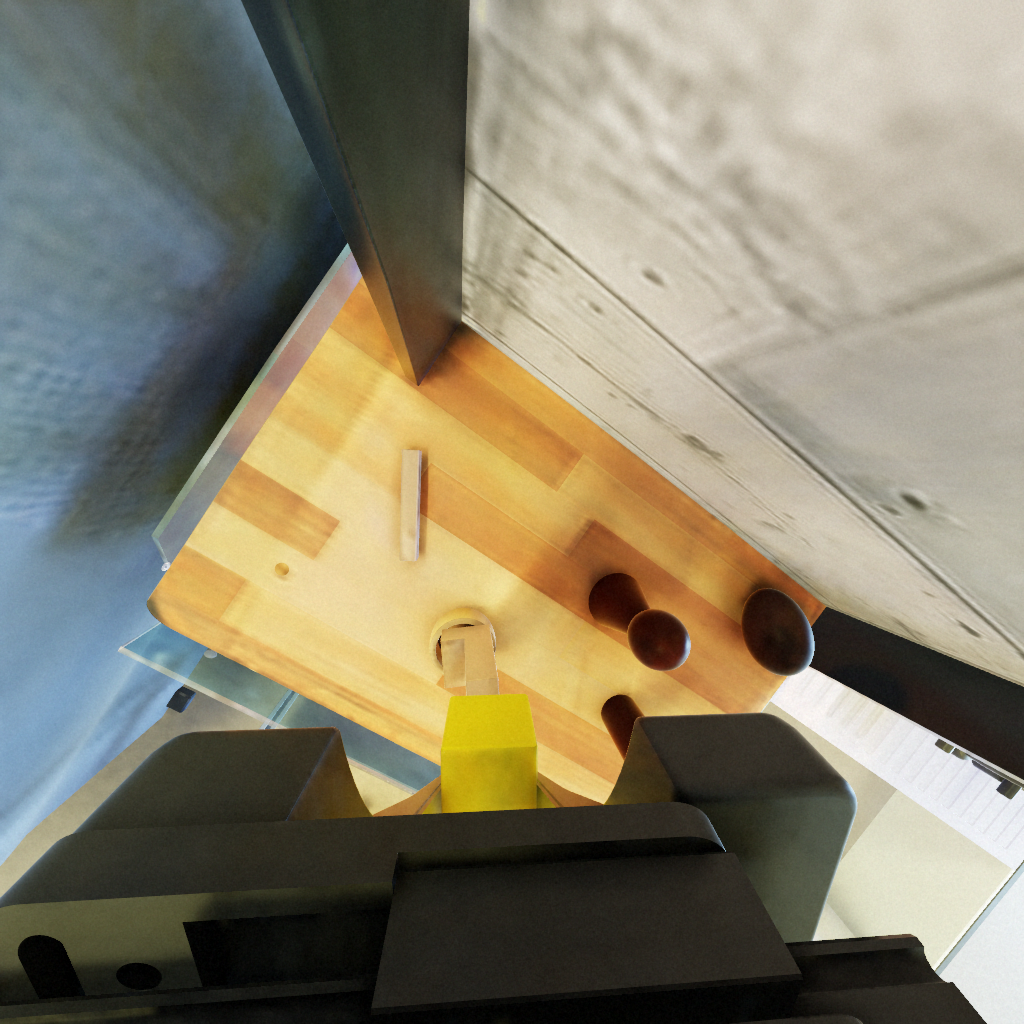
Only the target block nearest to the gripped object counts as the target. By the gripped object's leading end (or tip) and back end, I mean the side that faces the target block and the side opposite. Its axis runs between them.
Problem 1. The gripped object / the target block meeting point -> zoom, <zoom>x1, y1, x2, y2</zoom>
<zoom>350, 660, 620, 930</zoom>
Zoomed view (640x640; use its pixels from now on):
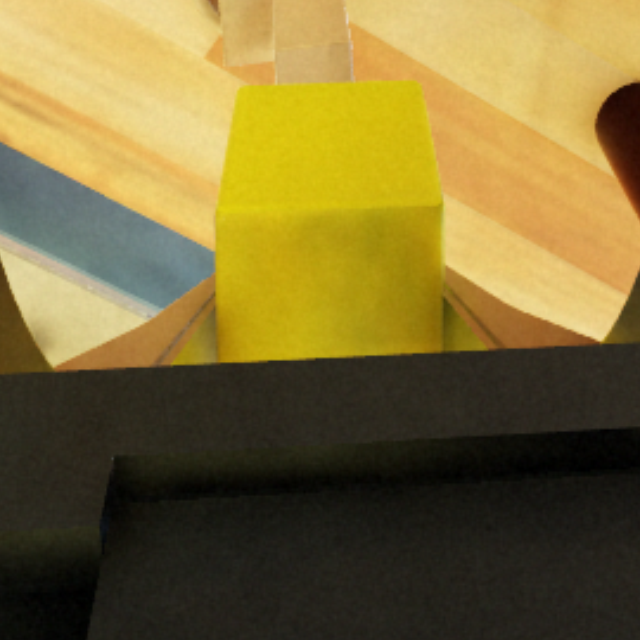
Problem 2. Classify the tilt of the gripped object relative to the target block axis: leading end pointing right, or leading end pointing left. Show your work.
Leading end at [329, 259]
10 mm back along its center line: [330, 311]
If it were straight, that would be at [334, 315]
The difference has a component of 4.3 px left
At about 6.88 px/mm, that's 4.3 / 6.88 = 0.6 mm
Its back end leans asin(0.6 / 10) = 3° that way, so its leading end points right
Answer: Right
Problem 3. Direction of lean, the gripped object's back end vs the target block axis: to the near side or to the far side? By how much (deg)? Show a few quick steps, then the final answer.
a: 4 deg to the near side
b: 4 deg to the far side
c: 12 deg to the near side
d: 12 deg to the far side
Leading end at [329, 259]
10 mm back along its center line: [330, 311]
If it were straight, that would be at [334, 315]
The difference has a component of 4.0 px to the near side
At about 5.96 px/mm, that's 4.0 / 5.96 = 0.7 mm
Its back end leans asin(0.7 / 10) = 4° that way, so its leading end points to the far side
Answer: a
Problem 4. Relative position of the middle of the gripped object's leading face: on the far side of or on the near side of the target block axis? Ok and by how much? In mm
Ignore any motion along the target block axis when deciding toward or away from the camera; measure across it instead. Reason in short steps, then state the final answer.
Leading end at [329, 259], target block at [315, 114]
Gap along the axis ≈ 35.6 mm
Pushed straight on, it lands at [316, 112]
Its miss has a component of 1.0 px to the near side
Scale that way ≈ 4.62 px/mm
Offset = 1.0 / 4.62 = 0.2 mm
Answer: Near side, 0.2 mm
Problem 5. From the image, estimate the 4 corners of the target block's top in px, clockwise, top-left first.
[270, 50], [349, 39], [360, 175], [282, 187]
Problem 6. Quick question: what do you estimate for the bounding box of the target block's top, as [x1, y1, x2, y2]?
[270, 39, 360, 187]
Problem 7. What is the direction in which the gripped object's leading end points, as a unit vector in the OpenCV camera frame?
[-0.06, -0.08, 0.99]
